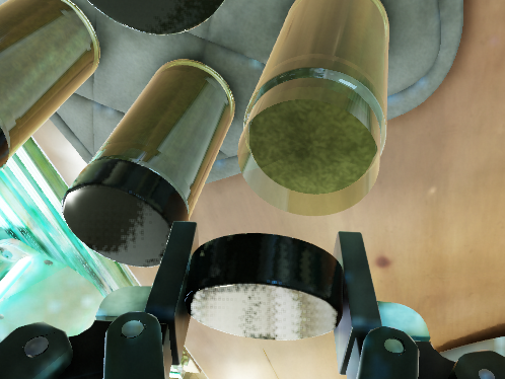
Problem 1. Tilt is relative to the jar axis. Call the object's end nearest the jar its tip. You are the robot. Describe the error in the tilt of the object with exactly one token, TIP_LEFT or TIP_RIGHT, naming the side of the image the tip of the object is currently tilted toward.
TIP_LEFT
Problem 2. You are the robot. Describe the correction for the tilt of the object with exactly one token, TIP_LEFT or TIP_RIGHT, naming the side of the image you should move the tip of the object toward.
TIP_RIGHT
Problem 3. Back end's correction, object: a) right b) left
b
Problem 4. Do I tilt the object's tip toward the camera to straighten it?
No.
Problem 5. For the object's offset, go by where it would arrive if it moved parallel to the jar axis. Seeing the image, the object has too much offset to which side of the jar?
The left
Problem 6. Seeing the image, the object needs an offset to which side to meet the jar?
The right
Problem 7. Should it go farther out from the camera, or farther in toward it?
Farther in toward the camera, 25 mm.
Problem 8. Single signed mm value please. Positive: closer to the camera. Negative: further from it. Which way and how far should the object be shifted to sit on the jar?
25
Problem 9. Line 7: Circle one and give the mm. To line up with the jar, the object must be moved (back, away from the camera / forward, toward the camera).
Forward, toward the camera, 25 mm
